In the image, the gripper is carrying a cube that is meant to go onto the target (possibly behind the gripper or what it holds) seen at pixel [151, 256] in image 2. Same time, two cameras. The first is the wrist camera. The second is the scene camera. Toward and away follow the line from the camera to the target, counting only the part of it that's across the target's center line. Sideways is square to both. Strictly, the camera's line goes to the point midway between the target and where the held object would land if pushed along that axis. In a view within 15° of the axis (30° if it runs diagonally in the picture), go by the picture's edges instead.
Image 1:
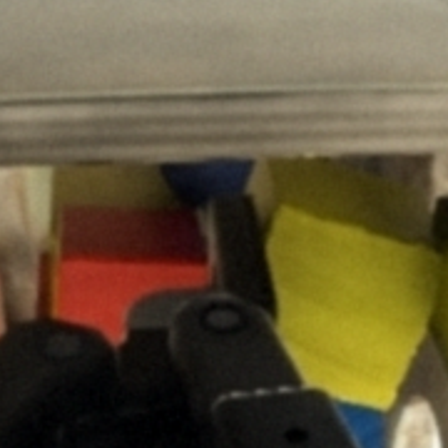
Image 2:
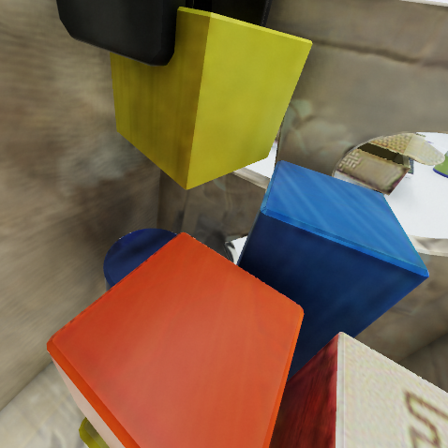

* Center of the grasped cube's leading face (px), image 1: [314, 239]
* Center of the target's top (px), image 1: [227, 149]
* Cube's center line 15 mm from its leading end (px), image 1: [326, 278]
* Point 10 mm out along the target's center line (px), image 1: [234, 165]
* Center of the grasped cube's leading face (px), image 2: [194, 145]
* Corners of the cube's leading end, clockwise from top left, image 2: [115, 131], [199, 119], [268, 158], [185, 192]
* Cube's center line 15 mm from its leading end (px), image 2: [203, 85]
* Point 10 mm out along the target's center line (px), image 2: [153, 235]
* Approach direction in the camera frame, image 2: [-0.19, 0.82, 0.54]
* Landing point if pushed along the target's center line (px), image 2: [179, 243]
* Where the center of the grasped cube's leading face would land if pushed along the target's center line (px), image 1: [276, 165]

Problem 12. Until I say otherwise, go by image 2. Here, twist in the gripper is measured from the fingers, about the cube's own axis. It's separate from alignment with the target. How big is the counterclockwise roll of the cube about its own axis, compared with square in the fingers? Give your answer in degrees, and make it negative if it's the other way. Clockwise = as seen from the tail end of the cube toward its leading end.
-17

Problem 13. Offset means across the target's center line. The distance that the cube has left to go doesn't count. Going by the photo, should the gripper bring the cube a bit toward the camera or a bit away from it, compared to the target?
A bit toward the camera, 6.5 mm.

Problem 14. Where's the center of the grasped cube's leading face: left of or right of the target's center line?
Right

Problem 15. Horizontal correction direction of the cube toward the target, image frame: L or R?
L

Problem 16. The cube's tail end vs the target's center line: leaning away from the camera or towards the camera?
Towards

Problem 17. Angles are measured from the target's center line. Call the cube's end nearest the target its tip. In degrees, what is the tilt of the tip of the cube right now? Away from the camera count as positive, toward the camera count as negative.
+4°

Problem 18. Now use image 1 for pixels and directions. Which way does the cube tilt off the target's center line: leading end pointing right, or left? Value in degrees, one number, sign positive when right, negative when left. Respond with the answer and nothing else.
4

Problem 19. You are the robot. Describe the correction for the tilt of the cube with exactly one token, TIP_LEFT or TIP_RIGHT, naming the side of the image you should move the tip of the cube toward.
TIP_LEFT
